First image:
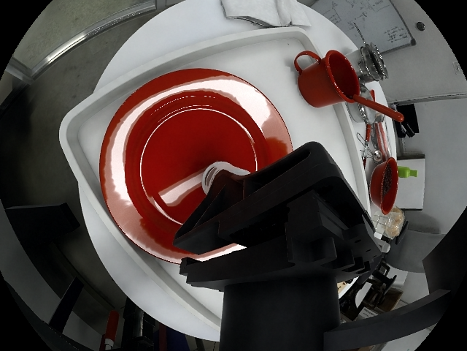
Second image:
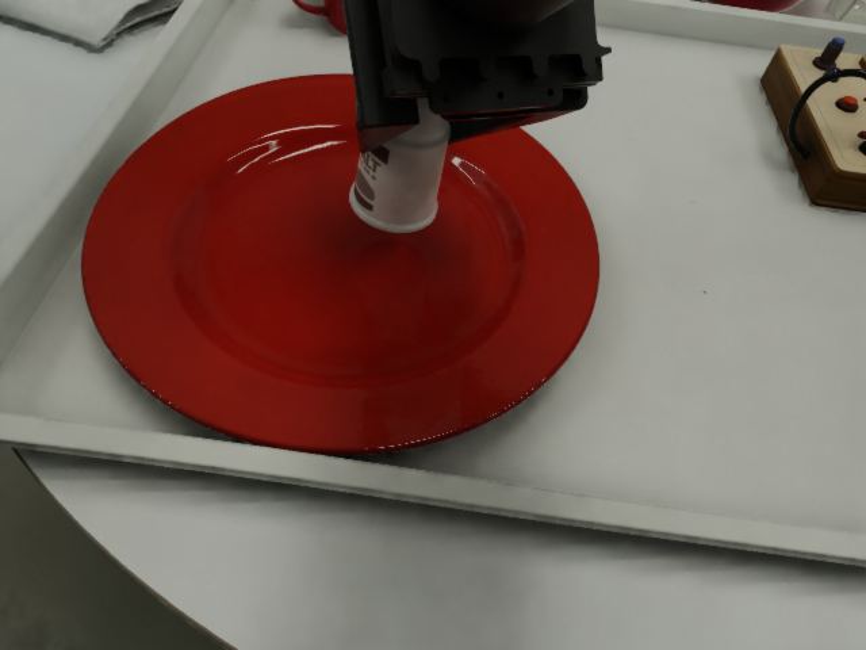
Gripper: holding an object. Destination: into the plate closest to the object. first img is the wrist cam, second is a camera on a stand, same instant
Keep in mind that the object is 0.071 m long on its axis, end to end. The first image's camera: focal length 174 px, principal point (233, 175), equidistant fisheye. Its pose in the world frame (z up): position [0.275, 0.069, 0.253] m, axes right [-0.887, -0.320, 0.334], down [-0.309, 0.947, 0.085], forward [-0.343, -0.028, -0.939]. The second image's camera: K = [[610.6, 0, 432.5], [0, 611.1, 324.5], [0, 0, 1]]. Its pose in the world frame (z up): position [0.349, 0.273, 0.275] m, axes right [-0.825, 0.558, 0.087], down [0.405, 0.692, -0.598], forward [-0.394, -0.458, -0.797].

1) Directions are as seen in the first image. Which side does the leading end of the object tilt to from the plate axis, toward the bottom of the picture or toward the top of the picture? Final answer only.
Up
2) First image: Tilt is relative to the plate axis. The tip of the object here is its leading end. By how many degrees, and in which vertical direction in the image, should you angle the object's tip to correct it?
4° down
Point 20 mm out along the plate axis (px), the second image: (357, 199)
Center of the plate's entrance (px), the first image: (202, 174)
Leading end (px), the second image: (393, 202)
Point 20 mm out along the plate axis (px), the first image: (205, 176)
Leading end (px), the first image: (220, 181)
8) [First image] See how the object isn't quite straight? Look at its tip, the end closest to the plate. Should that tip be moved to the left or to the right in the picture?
Right
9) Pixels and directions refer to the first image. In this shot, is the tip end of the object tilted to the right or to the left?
It's tilted to the left.
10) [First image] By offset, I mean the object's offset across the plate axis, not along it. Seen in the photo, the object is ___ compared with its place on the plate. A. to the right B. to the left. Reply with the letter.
A
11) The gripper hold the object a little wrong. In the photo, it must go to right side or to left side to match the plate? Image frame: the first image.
Left side
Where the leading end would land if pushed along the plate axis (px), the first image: (218, 180)
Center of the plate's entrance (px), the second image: (357, 229)
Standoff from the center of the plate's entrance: 8.8 mm
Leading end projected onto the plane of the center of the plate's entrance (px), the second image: (393, 215)
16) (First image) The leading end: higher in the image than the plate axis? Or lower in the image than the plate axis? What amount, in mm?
Lower, 7.2 mm
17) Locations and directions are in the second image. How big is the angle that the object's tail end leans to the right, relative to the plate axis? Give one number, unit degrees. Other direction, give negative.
7
